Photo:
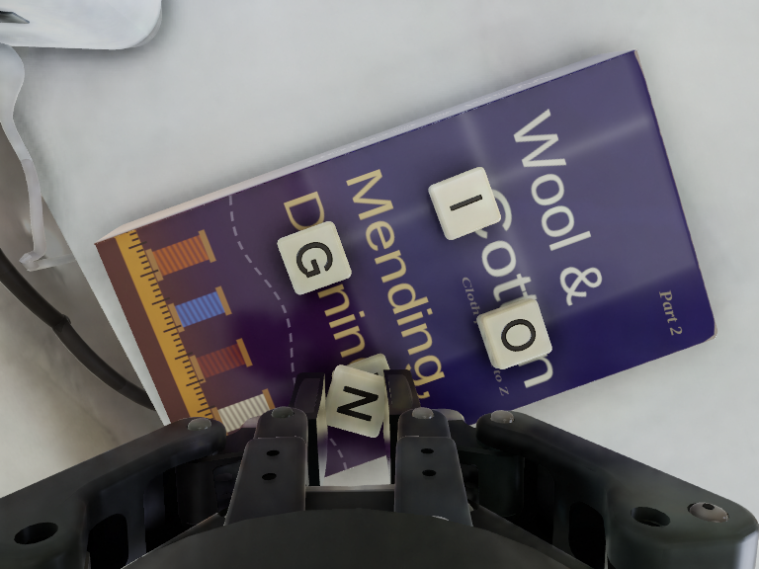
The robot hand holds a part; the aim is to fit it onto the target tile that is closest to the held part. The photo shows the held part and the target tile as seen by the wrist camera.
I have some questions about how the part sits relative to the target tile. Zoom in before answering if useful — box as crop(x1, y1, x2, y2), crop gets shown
crop(270, 310, 420, 460)
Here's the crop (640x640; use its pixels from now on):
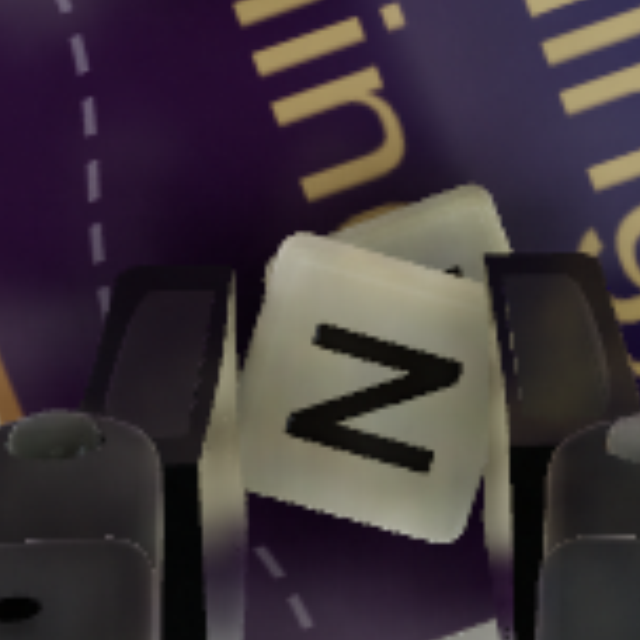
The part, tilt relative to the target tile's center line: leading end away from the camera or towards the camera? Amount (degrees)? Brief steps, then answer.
Leading end at (372, 379)
10 mm back along its center line: (372, 427)
If it were straight, that would be at (372, 425)
The difference has a component of 2.0 px away from the camera
At about 13.53 px/mm, that's 2.0 / 13.53 = 0.1 mm
Its tail end leans asin(0.1 / 10) = 1° that way, so its leading end points towards the camera
Answer: towards, 1°
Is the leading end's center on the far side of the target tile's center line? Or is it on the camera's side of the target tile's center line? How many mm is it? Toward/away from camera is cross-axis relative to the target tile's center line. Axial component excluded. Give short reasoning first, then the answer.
Leading end at (372, 379), target tile at (413, 342)
Gap along the axis ≈ 10.0 mm
Pushed straight on, it lands at (372, 338)
Its miss has a component of 5.5 px towards the camera
Scale that way ≈ 12.2 px/mm
Offset = 5.5 / 12.2 = 0.5 mm
Answer: camera's side, 0.5 mm
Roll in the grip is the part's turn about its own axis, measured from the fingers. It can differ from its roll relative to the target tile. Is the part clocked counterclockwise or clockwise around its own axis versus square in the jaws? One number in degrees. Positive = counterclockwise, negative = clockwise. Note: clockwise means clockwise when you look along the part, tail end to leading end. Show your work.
Across its leading end, its midline runs from (249, 344) to (494, 414)
Square in the fingers, that would run from (244, 382) to (500, 377)
So it's rolled about 18° clockwise
Answer: -18
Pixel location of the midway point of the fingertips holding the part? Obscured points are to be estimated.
(367, 396)
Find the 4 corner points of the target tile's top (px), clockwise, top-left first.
(255, 274), (486, 188), (569, 409), (342, 494)
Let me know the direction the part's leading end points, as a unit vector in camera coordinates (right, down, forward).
[-0.04, -0.14, 0.99]
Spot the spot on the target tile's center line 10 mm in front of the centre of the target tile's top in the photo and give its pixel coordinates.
(416, 383)
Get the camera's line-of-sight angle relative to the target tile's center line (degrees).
18°
